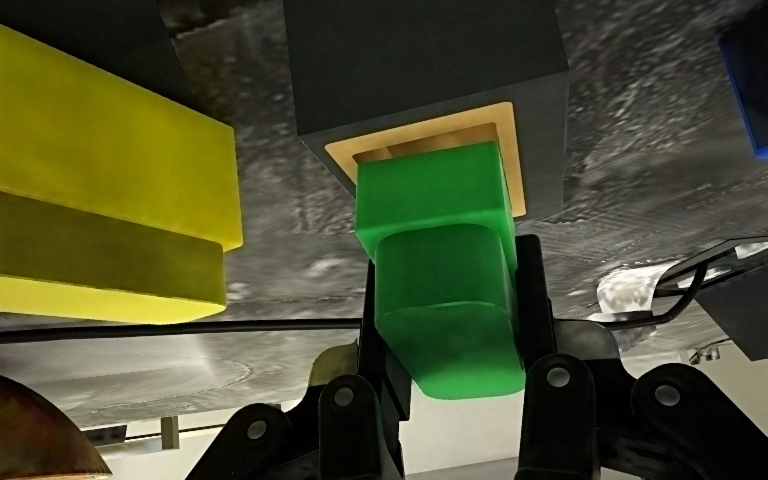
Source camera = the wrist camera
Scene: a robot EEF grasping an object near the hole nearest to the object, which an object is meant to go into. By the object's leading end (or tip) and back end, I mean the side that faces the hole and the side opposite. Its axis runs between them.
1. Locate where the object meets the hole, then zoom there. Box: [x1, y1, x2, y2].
[200, 0, 640, 440]
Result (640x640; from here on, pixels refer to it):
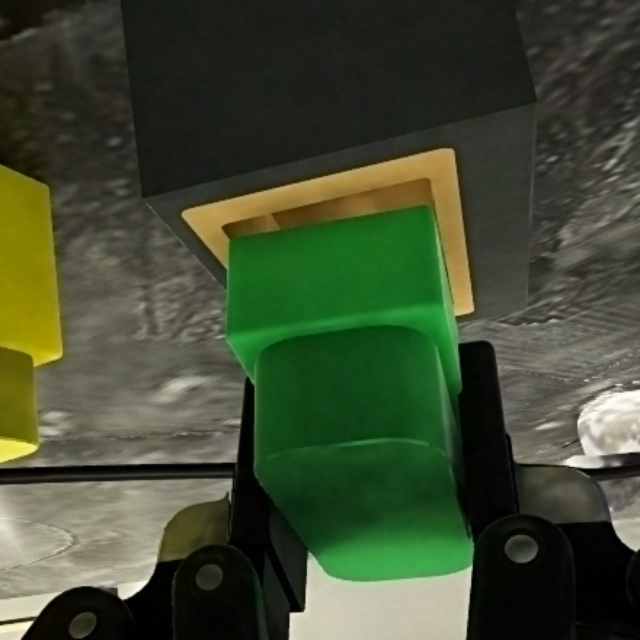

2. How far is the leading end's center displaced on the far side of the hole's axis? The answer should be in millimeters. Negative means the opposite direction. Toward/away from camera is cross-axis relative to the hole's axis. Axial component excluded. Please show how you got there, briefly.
Leading end at (365, 329), hole at (354, 271)
Gap along the axis ≈ 11.1 mm
Pushed straight in, it lands at (355, 271)
Its miss has a component of 0.3 px closer to the camera
Scale that way ≈ 1.96 px/mm
Offset = 0.3 / 1.96 = 0.2 mm
So: -0.2

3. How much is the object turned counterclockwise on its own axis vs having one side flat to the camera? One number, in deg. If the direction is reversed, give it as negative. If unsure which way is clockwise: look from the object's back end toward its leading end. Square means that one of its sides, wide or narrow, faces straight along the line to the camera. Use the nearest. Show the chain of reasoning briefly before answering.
Across its leading end, its midline runs from (279, 342) to (455, 316)
Square to the camera, that would run from (276, 335) to (455, 324)
So it's rolled about 9° counterclockwise
So: 9

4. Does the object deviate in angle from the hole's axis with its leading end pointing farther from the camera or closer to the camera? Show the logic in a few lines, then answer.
If it were straight, the object would be seen about 73° from end-on
It's seen about 58° from end-on
Its back end leans 73 - 58 = 15° closer to the camera, so its leading end points farther from the camera
So: Farther

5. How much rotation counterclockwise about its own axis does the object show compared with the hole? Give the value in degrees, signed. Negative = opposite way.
1

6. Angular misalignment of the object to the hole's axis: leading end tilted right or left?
Right

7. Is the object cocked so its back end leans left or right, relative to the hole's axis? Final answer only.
Left

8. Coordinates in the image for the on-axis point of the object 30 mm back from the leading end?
(375, 488)

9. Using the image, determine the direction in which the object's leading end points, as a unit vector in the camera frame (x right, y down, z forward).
[0.00, -0.86, 0.52]
